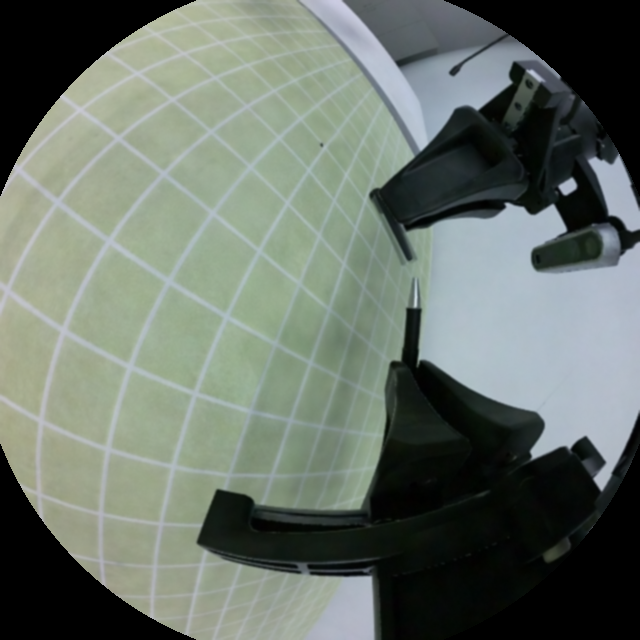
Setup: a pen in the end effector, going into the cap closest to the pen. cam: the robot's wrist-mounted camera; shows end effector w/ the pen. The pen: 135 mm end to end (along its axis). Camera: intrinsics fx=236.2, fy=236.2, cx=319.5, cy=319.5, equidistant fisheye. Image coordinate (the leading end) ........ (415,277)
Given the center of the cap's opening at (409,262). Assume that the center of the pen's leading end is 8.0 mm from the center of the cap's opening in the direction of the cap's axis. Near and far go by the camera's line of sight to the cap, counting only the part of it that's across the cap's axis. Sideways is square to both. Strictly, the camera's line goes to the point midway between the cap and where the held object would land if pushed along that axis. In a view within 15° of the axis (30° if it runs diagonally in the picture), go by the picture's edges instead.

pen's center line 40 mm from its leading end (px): (410,354)
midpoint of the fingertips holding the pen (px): (407,374)
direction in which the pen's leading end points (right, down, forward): [0.02, -0.99, -0.14]
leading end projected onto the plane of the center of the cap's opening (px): (409,263)
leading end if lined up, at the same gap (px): (416,277)
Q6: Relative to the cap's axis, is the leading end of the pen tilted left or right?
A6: right
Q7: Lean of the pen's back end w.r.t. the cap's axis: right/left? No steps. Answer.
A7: left
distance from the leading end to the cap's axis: 0 mm
